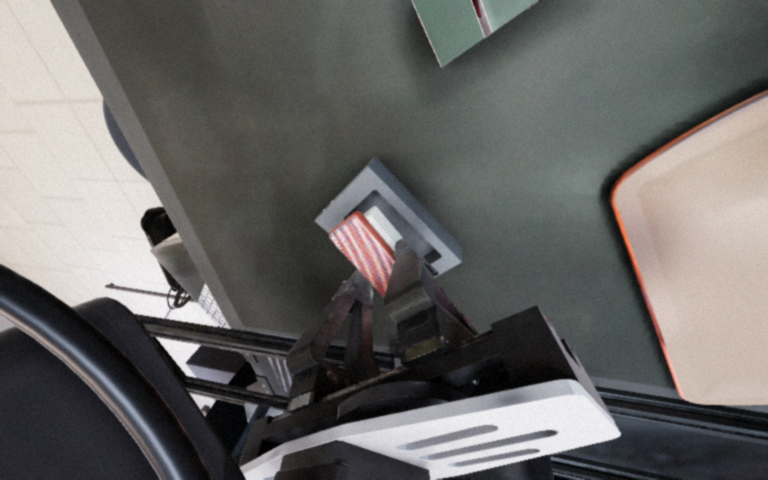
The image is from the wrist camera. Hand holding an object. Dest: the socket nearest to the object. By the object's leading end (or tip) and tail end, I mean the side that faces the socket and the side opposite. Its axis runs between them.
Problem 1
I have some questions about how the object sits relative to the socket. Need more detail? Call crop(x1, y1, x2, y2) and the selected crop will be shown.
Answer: crop(310, 110, 490, 290)
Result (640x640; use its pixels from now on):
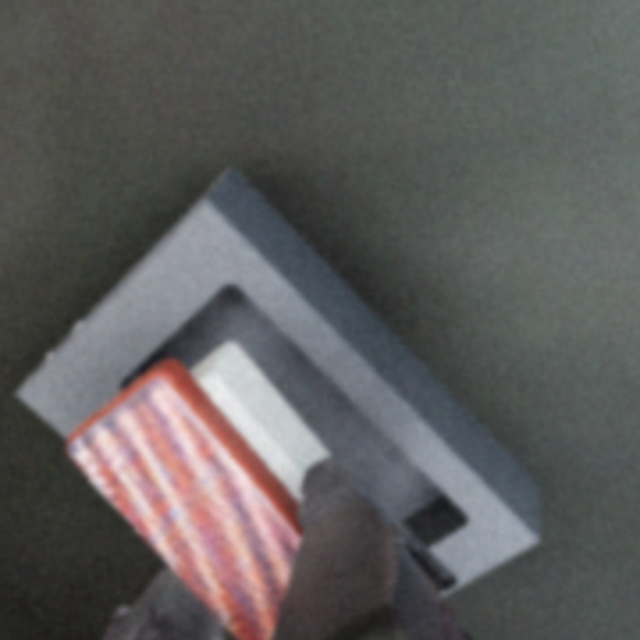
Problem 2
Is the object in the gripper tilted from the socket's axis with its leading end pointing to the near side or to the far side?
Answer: far side
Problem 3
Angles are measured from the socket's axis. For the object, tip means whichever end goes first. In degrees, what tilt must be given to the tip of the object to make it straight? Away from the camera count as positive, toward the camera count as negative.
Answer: -8.4°
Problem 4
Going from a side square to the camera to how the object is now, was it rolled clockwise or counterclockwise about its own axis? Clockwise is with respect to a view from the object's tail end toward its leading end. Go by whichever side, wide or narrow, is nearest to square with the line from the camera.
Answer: clockwise
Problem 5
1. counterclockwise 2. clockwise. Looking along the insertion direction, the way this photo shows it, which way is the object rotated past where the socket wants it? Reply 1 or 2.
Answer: 2
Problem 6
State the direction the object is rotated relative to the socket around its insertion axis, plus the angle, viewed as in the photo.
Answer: clockwise, 4.0°
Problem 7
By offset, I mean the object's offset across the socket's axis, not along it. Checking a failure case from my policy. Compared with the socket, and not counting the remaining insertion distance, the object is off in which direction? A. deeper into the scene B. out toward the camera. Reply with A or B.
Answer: A
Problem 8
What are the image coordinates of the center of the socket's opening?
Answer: [294, 454]
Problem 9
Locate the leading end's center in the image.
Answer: [280, 508]
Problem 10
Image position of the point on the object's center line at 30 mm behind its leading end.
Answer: [254, 584]
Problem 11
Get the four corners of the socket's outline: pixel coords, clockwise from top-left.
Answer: [115, 387], [230, 279], [472, 521], [346, 598]
